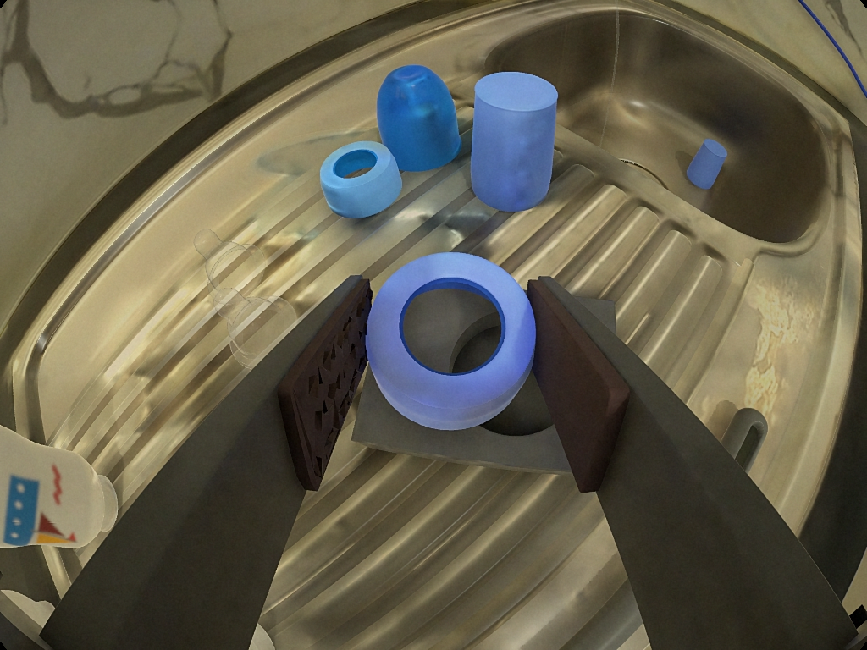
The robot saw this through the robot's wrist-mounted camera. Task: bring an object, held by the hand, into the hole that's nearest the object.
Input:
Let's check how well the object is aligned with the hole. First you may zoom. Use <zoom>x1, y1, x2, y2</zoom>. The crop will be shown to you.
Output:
<zoom>270, 130, 730, 590</zoom>
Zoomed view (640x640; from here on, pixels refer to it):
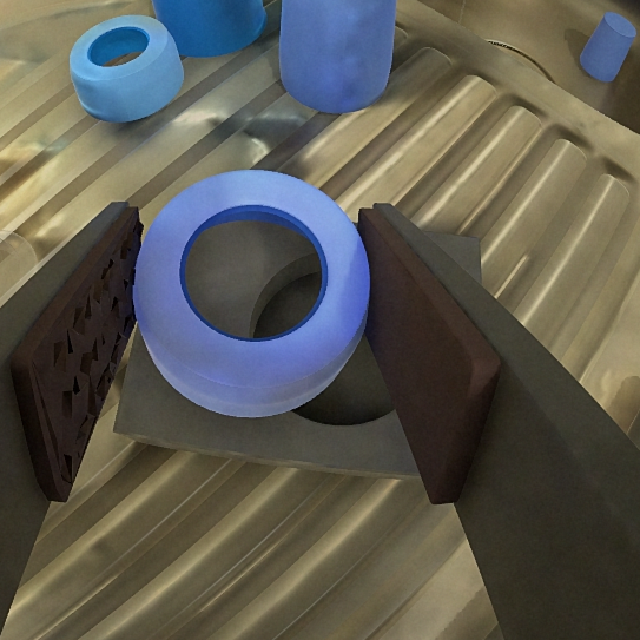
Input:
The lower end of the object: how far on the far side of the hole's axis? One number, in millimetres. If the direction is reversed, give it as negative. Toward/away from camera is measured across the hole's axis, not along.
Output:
-3
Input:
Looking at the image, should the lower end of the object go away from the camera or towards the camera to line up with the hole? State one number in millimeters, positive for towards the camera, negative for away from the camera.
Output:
-3
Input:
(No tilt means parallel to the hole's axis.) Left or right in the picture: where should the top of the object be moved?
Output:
Left
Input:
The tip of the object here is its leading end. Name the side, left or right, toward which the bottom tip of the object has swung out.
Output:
left
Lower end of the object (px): (250, 308)
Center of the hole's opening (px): (341, 333)
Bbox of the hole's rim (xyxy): [249, 249, 431, 425]
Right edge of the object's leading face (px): (357, 321)
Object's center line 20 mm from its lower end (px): (253, 271)
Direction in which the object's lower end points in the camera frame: [0.01, 0.38, 0.93]
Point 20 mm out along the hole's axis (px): (351, 304)
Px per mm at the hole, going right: 4.1
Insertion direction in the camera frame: [0.10, 0.41, 0.91]
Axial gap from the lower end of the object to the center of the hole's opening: 21 mm
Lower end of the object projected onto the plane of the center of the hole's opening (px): (255, 339)
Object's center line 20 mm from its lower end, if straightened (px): (242, 267)
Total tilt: 6 degrees
